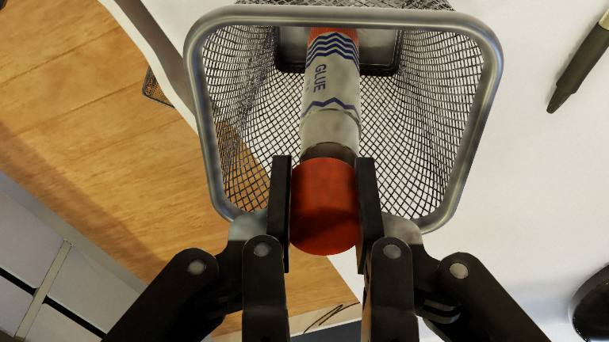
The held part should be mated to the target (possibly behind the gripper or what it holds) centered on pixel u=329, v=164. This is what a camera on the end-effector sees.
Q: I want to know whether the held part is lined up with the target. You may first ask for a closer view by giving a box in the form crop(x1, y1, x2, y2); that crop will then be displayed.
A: crop(240, 120, 400, 280)
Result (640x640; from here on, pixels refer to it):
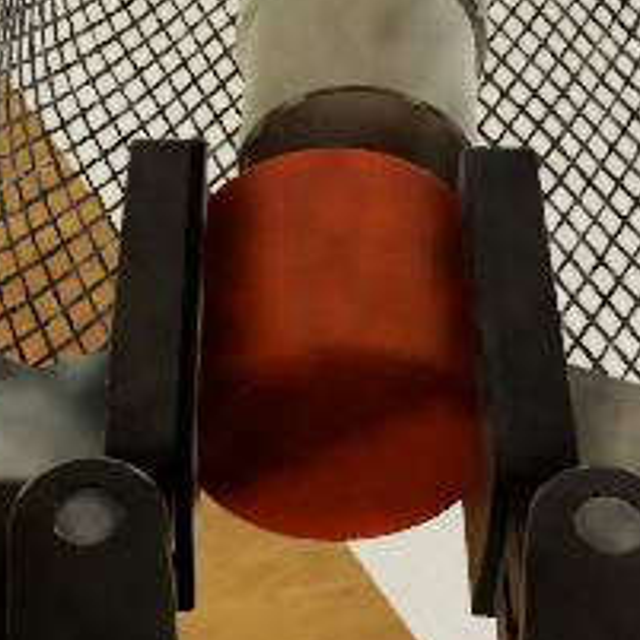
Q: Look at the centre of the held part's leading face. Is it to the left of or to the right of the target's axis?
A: left
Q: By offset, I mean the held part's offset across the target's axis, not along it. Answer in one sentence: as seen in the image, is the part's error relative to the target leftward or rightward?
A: Its error is leftward.
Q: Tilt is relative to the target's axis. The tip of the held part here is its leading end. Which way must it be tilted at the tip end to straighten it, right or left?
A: right
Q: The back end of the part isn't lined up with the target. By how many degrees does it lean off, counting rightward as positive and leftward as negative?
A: +3°
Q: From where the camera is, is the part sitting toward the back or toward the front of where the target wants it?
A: back
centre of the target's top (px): [357, 176]
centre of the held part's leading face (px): [332, 251]
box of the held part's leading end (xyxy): [188, 145, 476, 345]
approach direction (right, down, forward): [0.06, -0.70, 0.71]
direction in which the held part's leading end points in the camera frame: [0.01, -0.70, 0.71]
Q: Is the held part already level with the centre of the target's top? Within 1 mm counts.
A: no
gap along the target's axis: 9 mm
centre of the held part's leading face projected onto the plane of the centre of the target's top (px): [335, 182]
